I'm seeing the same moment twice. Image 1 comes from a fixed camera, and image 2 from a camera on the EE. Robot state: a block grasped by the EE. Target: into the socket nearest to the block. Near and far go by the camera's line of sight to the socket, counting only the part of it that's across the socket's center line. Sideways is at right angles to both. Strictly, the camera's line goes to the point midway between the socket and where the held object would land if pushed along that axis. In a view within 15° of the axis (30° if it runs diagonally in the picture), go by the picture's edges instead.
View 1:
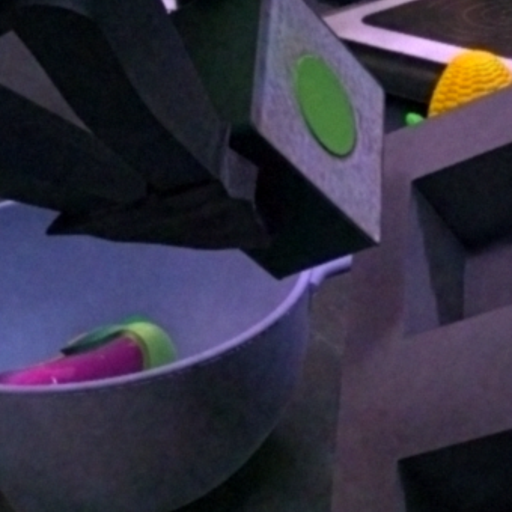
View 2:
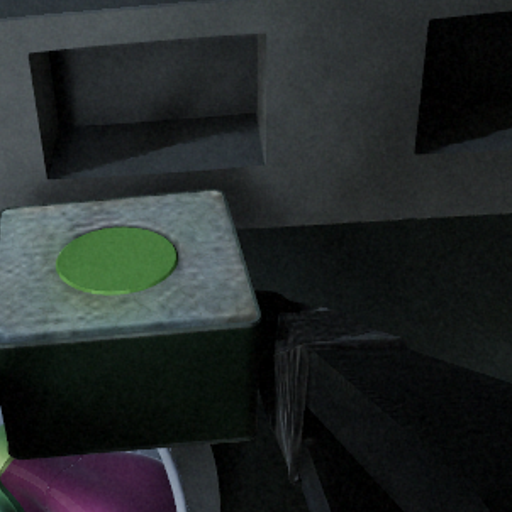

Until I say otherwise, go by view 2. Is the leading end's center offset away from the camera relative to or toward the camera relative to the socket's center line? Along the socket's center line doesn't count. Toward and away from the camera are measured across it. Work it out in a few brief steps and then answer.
View 2: leading end at (114,252), socket at (150,110)
View 1: leading end at (334,185), socket at (462,236)
Let g be the gap along the axis, d the offset away from view 2's camera, and s the offset to the right in view 2
s ≈ -4.4 mm
In view 2 it looks 23.8 mm out along the axis: 0.4 g + 0.92 d + 0.03 s = 23.8
In view 1 it looks 22.3 mm out along the axis: 0.76 g + 0.39 d - 0.52 s = 22.3
Solving: g = 16.7 mm, d = 18.7 mm
Answer: away
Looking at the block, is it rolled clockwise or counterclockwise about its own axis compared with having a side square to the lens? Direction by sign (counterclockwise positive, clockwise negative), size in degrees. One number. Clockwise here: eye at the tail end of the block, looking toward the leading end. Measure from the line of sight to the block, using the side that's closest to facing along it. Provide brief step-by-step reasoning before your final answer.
Across its leading end, its midline runs from (6,262) to (222,243)
Square to the camera, that would run from (7,264) to (222,241)
So it's rolled about 1° clockwise
Answer: -1
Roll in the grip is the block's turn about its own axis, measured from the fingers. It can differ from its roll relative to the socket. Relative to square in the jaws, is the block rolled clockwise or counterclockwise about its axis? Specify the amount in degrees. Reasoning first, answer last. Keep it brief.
Across its leading end, its midline runs from (6,262) to (222,243)
Square in the fingers, that would run from (6,257) to (222,248)
So it's rolled about 3° counterclockwise
Answer: counterclockwise, 3°
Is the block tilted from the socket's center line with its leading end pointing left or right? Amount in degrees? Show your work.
Leading end at (114,252)
30 mm back along its center line: (125,360)
If it were straight, that would be at (104,360)
The difference has a component of 21.0 px right
At about 6.8 px/mm, that's 21.0 / 6.8 = 3.1 mm
Its tail end leans asin(3.1 / 30) = 6° that way, so its leading end points left
Answer: left, 6°
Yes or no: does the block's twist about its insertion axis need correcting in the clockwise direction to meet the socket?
No
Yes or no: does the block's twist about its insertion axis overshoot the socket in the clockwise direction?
Yes
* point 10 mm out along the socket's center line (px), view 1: (436,203)
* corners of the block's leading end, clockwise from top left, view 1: (292,127), (386,89), (382,249), (282,284)
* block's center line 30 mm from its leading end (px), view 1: (237,91)
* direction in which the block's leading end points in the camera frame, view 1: [0.55, 0.45, 0.71]
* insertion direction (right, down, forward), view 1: [0.53, 0.53, 0.66]
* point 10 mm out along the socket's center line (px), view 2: (149,135)
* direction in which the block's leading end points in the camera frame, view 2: [-0.04, -0.63, 0.78]
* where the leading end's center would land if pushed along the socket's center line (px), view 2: (119,205)
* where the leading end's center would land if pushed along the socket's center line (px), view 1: (381,238)
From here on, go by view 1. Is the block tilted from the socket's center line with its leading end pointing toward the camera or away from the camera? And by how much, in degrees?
away, 5°
